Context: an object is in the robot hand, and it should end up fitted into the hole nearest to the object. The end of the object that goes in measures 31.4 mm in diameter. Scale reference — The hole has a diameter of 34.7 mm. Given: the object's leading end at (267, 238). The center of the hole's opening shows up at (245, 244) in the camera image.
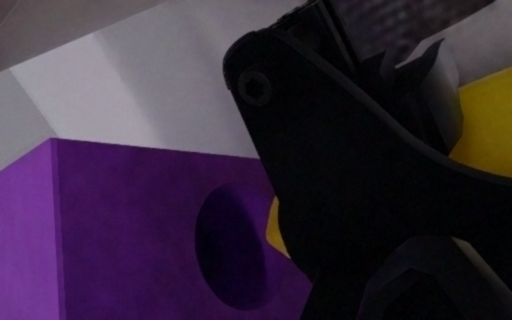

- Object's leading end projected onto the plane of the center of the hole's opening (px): (253, 241)
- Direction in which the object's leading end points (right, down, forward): [-0.86, 0.40, 0.32]
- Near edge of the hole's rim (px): (196, 254)
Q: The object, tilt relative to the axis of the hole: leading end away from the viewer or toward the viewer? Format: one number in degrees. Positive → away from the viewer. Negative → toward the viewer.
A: -21
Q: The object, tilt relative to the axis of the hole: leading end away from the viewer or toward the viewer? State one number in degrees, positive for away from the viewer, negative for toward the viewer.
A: -21
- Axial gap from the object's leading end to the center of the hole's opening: 5.2 mm
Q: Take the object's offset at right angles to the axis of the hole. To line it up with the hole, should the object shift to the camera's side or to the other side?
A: the camera's side
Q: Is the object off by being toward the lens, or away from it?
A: Away from the lens, 3.5 mm.
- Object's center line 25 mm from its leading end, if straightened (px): (344, 222)
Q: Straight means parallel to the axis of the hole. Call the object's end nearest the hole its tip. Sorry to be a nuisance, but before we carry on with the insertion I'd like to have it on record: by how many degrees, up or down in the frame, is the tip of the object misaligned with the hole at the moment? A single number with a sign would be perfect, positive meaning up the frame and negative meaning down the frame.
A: -9°
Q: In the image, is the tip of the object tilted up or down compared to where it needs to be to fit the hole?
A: down
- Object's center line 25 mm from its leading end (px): (353, 204)
